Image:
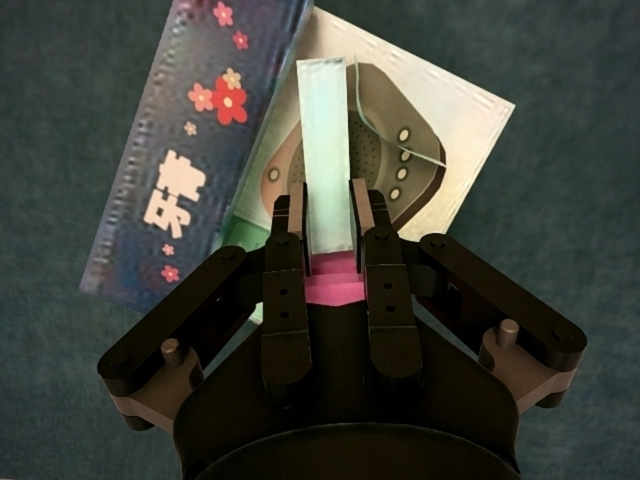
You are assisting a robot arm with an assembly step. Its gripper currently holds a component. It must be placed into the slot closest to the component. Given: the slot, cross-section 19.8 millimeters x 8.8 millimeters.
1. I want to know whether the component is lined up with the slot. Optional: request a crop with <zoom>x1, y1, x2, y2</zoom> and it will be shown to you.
<zoom>190, 80, 440, 330</zoom>
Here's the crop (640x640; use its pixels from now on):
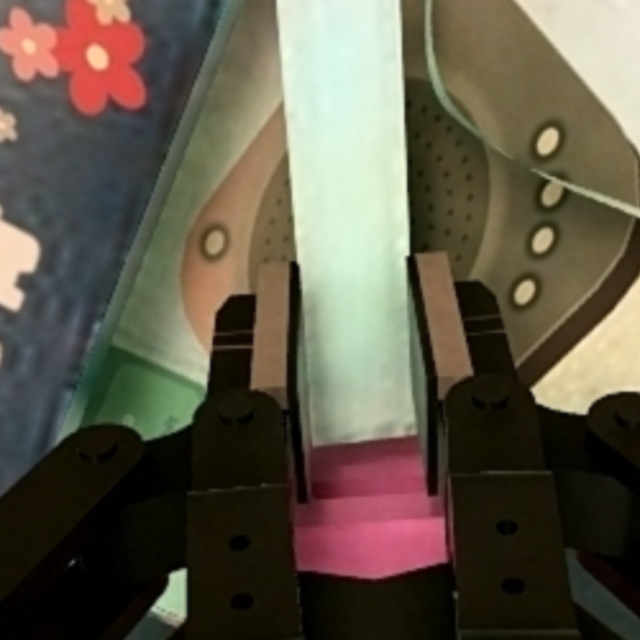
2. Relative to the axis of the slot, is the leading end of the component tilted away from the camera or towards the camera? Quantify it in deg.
6° away
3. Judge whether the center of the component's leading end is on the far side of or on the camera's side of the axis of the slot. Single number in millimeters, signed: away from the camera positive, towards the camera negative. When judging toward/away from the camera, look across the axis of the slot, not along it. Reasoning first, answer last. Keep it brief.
Leading end at (363, 435), slot at (370, 487)
Gap along the axis ≈ 6.9 mm
Pushed straight in, it lands at (365, 473)
Its miss has a component of 13.8 px away from the camera
Scale that way ≈ 1.93 px/mm
Offset = 13.8 / 1.93 = 7.2 mm
So: 7.2
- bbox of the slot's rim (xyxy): [312, 474, 431, 500]
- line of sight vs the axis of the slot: 70°
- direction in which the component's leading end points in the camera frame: [0.07, 0.93, 0.37]
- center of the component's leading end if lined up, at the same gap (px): (368, 448)
